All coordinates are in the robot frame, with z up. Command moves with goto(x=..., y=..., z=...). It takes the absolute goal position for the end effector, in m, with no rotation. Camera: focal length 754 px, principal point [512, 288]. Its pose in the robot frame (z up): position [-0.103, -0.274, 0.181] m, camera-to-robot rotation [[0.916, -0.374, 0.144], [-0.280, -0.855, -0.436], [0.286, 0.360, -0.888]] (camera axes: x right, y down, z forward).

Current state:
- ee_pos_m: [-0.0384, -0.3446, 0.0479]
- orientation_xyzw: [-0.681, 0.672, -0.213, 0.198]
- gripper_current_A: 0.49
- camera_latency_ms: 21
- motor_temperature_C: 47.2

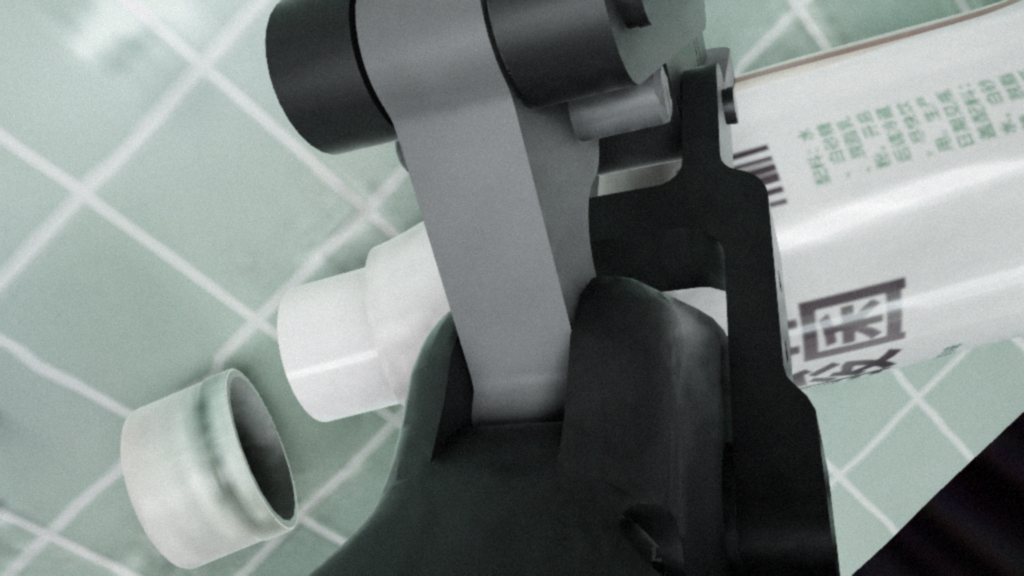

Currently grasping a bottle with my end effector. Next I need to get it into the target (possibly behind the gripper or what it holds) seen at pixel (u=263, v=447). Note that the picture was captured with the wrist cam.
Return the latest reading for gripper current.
0.49 A

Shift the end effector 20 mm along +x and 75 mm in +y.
goto(x=-0.0184, y=-0.2696, z=0.0479)

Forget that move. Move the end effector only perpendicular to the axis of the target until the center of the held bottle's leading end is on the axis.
goto(x=-0.0384, y=-0.3603, z=0.0502)
